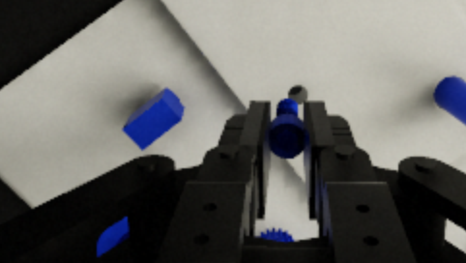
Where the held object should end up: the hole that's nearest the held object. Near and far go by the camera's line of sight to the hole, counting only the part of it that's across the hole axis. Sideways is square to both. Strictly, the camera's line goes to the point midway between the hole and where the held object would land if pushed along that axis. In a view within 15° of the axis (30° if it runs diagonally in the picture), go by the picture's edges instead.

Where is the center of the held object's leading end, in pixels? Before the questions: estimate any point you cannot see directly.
(287, 108)
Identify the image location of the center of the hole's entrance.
(298, 95)
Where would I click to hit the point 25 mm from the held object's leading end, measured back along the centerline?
(287, 136)
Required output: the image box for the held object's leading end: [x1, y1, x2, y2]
[276, 98, 298, 118]
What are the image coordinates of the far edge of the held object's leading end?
(291, 117)
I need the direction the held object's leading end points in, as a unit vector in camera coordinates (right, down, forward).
[0.01, -0.27, 0.96]
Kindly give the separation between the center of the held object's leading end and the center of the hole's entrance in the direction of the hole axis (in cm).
2.9 cm
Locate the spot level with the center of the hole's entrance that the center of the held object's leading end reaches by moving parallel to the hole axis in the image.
(278, 85)
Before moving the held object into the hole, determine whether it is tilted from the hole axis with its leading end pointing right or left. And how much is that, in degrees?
Right, 8°
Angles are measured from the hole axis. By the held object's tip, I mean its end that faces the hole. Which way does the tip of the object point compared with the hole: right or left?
Right
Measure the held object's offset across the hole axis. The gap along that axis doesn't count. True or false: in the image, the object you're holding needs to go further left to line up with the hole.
False
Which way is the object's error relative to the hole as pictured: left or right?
Left
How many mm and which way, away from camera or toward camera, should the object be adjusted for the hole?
8 mm away from the camera.
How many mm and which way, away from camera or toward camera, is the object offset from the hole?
8 mm toward the camera.
